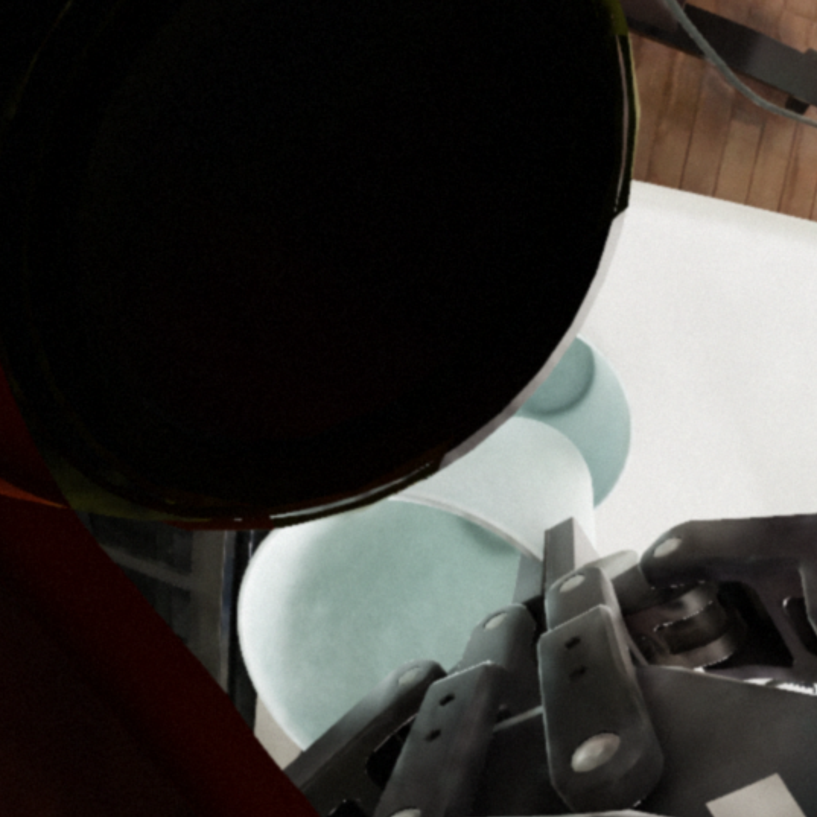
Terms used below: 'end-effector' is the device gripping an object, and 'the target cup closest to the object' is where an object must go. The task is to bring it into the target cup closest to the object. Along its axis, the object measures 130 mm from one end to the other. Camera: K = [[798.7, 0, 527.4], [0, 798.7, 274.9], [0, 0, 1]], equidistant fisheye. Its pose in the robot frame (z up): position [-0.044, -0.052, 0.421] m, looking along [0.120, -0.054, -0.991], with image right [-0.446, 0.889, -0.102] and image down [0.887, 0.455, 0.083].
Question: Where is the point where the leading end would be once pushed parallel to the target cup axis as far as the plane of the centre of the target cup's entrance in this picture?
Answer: (520, 480)

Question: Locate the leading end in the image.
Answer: (518, 487)

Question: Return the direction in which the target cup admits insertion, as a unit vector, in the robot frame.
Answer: [0.00, 0.00, -1.00]

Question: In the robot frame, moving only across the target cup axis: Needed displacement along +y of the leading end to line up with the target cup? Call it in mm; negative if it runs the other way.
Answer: -10.3

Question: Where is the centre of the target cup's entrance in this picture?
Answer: (516, 430)

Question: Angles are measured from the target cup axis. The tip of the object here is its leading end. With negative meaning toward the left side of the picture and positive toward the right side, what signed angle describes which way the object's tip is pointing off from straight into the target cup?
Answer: +5°

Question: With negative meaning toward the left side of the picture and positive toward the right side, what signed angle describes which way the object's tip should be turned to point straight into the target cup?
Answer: -5°

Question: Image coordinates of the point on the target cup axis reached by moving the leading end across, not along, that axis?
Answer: (514, 436)

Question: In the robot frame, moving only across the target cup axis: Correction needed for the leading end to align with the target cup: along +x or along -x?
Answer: -x

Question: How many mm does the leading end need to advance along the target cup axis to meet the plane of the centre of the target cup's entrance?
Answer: 8.0 mm

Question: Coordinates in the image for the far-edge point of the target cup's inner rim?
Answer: (480, 526)

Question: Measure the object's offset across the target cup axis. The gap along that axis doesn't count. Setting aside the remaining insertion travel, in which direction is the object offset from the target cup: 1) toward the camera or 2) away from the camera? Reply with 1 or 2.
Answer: 2

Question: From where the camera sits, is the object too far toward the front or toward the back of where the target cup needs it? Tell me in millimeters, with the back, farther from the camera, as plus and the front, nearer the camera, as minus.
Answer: +18.4 mm

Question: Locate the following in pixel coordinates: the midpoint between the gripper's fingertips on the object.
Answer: (570, 563)

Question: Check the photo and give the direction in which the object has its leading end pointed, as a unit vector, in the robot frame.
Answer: [-0.04, 0.08, -1.00]

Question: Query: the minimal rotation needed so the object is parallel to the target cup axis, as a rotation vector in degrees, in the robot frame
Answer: [-4, -2, 0]

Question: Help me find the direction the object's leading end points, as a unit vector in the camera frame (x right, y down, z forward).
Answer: [0.18, -0.08, 0.98]

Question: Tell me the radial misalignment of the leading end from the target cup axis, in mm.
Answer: 20.1 mm
